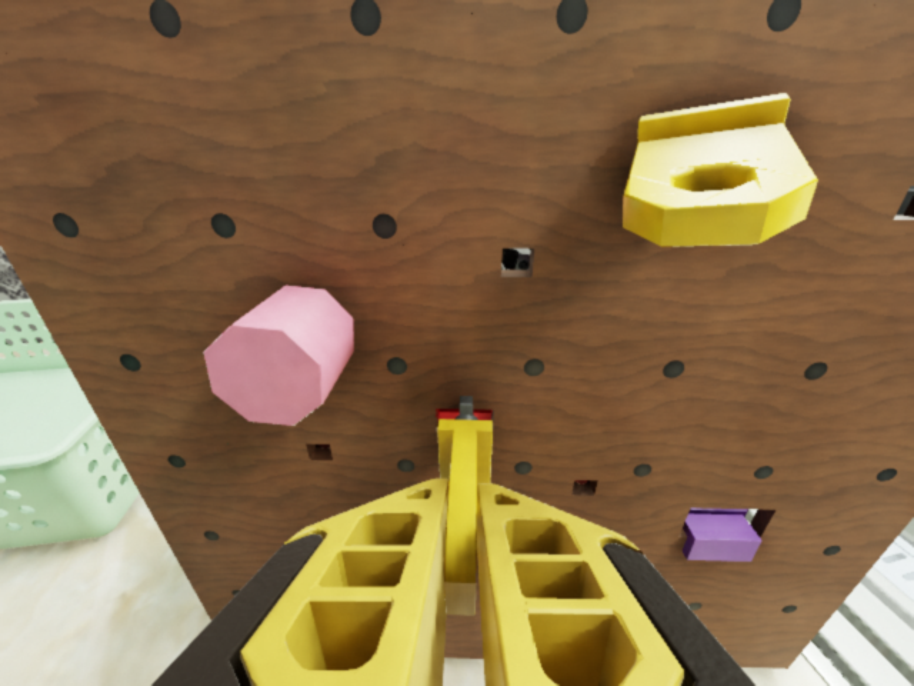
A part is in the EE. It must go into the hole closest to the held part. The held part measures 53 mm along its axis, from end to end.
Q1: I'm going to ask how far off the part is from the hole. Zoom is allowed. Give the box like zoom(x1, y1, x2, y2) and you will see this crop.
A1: zoom(310, 380, 570, 640)
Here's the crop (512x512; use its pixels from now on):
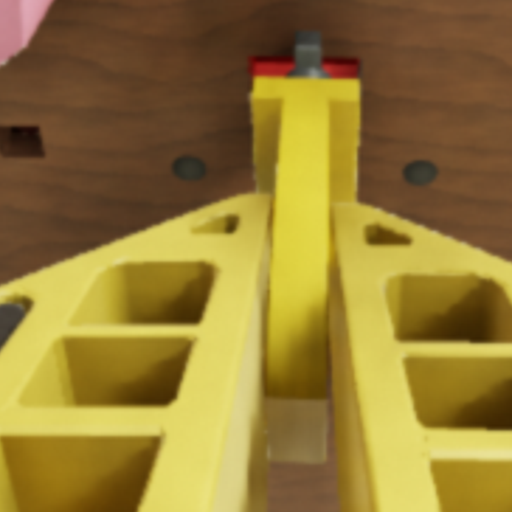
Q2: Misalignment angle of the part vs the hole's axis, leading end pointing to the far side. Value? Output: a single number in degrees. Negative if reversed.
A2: -2
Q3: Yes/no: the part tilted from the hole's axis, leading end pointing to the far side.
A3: no
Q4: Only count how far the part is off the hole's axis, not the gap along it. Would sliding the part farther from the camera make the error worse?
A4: No
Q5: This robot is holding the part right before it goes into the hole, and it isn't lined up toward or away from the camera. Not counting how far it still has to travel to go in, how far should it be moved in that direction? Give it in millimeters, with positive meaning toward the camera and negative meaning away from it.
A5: -2.7 mm
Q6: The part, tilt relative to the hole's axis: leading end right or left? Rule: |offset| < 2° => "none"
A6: none
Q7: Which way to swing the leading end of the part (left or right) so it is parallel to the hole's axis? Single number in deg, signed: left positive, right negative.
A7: 1
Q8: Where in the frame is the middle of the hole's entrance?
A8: (305, 79)
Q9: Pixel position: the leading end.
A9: (308, 70)
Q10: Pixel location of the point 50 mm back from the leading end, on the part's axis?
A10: (297, 402)
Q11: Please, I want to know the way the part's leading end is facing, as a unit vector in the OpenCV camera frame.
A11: [0.04, -0.51, 0.86]
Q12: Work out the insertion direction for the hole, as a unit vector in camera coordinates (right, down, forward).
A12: [0.03, -0.47, 0.88]
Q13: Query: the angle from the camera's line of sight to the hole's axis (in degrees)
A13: 40°
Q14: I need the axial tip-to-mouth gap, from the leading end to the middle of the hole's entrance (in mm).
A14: 1.1 mm
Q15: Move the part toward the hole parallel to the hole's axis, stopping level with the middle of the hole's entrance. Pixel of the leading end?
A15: (308, 66)
